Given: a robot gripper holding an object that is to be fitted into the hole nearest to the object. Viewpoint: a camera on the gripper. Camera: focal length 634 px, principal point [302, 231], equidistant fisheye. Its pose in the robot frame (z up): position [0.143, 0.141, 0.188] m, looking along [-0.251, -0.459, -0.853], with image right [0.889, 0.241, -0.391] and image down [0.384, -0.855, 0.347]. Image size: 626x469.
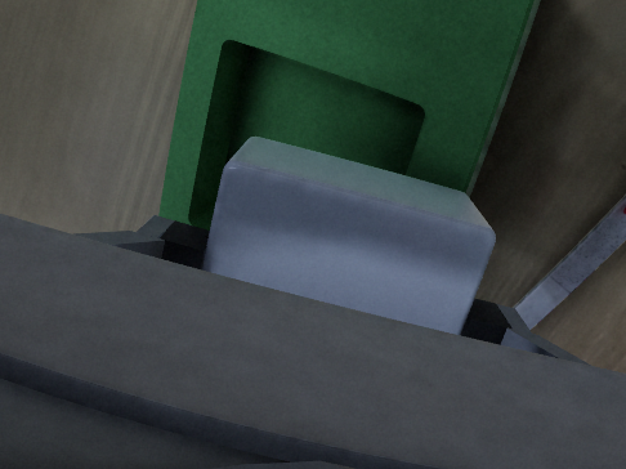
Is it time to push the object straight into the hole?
Not yet. Swing the object's back end 19° left and 4° down in the image, pivoting on its leading end. Shift the object 16 mm left and 20 mm up in the image. Then guide it straight in.

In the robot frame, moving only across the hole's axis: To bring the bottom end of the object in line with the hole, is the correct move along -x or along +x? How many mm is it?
21 mm -x

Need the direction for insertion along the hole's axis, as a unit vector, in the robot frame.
[0.00, 0.00, -1.00]

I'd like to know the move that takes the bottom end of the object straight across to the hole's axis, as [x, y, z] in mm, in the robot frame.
[-20.5, 14.8, 0.0]

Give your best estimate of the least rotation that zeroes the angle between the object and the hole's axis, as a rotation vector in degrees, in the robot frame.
[9, -18, 0]
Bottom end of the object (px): [331, 268]
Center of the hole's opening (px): [293, 171]
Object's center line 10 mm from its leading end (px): [330, 284]
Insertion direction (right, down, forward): [0.39, -0.35, 0.85]
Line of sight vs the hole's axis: 29°
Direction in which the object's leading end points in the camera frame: [0.06, -0.32, 0.95]
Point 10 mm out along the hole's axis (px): [277, 181]
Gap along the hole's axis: 13 mm
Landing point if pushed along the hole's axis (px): [348, 248]
